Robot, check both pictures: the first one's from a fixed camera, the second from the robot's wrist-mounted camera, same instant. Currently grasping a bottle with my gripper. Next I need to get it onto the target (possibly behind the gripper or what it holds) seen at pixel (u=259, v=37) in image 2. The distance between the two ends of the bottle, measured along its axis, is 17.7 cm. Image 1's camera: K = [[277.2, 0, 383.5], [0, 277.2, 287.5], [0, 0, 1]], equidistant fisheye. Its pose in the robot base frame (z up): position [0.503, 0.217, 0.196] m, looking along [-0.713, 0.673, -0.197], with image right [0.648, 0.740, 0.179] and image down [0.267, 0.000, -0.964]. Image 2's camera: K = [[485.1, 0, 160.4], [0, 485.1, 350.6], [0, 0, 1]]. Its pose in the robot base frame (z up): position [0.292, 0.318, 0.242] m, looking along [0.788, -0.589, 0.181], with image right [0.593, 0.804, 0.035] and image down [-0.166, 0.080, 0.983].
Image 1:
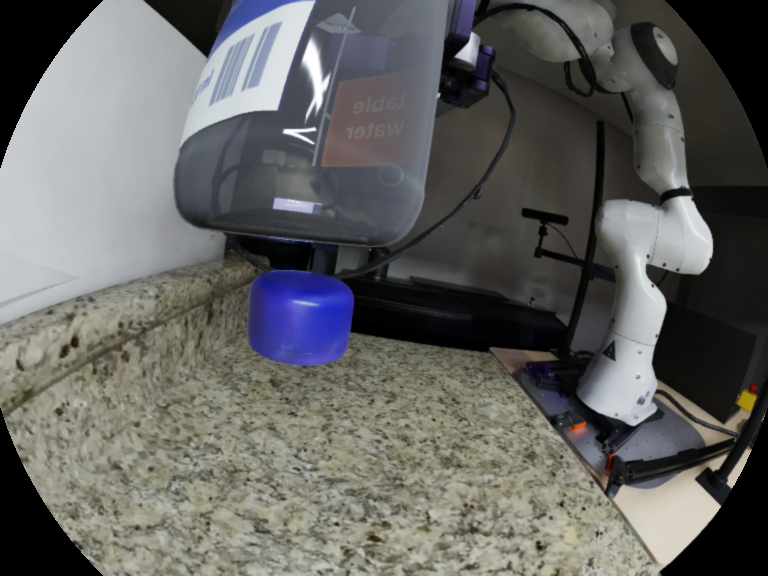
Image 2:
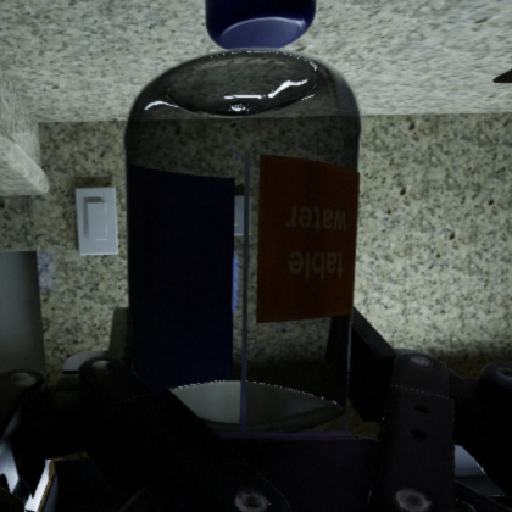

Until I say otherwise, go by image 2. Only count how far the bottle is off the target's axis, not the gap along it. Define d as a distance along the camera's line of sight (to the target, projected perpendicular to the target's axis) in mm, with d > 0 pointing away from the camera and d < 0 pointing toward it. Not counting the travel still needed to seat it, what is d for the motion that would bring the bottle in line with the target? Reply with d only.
-1.8
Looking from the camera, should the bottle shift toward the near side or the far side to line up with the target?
Near side
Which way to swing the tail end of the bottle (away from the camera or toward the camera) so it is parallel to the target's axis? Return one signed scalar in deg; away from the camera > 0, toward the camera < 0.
+1
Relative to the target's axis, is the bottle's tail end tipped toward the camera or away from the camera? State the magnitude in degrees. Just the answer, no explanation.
1° toward
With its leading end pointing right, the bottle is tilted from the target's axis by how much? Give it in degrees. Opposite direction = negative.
+1
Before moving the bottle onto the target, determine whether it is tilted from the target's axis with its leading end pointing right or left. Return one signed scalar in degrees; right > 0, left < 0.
+1
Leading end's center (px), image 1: (288, 234)
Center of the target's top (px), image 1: (303, 278)
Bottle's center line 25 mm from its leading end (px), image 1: (303, 145)
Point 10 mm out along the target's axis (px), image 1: (308, 243)
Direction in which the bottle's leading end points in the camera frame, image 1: [-0.15, 0.97, 0.19]
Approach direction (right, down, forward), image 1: [-0.18, 0.96, 0.20]
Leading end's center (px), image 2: (239, 85)
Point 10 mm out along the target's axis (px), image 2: (259, 74)
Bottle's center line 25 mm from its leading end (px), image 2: (238, 173)
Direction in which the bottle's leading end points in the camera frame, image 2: [-0.01, -0.99, -0.17]
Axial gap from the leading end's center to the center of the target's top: 11.7 mm
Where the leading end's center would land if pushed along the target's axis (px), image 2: (239, 42)
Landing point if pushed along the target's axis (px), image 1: (283, 276)
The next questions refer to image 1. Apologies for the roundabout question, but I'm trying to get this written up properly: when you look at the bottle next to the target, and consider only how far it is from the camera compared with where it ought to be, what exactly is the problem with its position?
It's too close to the camera
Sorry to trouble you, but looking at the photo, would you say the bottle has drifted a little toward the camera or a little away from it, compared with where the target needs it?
toward
